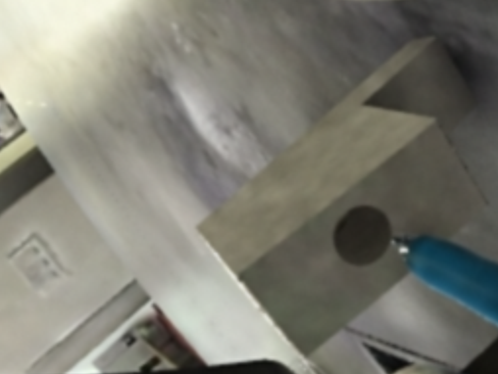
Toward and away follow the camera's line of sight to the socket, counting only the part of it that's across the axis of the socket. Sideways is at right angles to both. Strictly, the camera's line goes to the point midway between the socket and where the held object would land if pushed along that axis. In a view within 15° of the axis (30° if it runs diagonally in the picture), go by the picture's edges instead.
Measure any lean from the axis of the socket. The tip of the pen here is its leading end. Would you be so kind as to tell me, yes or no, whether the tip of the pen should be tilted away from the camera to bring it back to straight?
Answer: Yes
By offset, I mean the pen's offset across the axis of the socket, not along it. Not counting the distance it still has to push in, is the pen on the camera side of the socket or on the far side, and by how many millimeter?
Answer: On the far side, 5.5 mm.
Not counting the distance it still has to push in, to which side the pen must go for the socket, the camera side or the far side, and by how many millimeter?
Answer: To the camera side, 5.5 mm.
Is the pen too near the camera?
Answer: No
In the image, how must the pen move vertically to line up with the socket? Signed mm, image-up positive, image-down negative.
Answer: -2.9 mm
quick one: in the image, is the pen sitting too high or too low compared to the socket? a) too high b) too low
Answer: a
